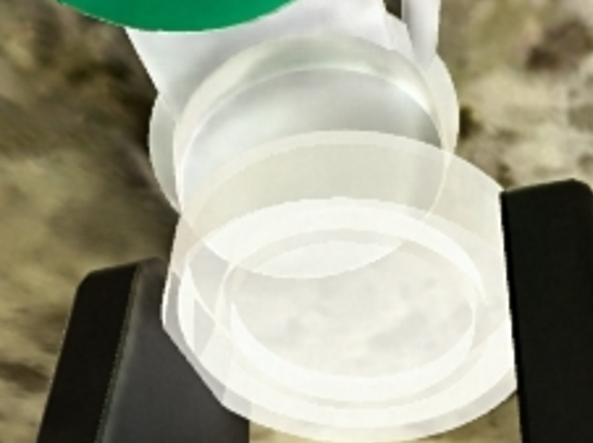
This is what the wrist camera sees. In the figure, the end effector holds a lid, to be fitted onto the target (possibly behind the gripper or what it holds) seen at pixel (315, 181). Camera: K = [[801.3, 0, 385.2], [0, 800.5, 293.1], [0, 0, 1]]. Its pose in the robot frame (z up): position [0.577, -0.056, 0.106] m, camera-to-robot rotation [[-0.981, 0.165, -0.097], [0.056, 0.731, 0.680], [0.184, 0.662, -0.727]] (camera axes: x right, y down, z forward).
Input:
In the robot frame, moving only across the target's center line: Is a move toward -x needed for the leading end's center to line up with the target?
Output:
No
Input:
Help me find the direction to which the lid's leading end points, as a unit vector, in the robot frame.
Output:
[-0.21, -0.07, -0.98]
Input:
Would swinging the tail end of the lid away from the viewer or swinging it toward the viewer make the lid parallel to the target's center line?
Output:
Toward
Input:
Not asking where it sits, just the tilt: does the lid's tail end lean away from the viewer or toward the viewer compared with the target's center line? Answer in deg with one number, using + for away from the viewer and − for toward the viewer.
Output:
3.2
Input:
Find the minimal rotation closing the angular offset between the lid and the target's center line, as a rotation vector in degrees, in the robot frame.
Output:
[4, -12, 0]
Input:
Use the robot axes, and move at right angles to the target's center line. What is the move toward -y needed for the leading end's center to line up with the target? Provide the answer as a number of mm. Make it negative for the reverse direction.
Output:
2
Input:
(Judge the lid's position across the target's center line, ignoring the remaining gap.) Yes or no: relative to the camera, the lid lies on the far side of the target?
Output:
Yes
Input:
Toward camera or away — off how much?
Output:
2 mm away from the camera.
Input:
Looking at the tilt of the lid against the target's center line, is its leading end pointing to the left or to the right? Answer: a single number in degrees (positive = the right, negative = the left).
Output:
12.4
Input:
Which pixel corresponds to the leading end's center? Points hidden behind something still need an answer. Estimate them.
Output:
(356, 276)
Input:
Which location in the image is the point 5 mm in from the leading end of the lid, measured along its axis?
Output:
(353, 319)
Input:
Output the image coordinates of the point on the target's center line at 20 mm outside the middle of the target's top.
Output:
(345, 321)
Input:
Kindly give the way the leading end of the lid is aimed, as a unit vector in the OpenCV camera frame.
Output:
[0.02, -0.73, 0.68]
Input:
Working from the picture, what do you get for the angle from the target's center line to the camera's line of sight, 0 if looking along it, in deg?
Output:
34.5
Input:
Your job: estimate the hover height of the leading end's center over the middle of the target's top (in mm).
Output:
12
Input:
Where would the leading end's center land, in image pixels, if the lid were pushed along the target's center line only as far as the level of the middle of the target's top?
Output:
(337, 196)
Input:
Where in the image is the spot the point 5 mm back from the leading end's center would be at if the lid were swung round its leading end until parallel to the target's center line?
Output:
(365, 314)
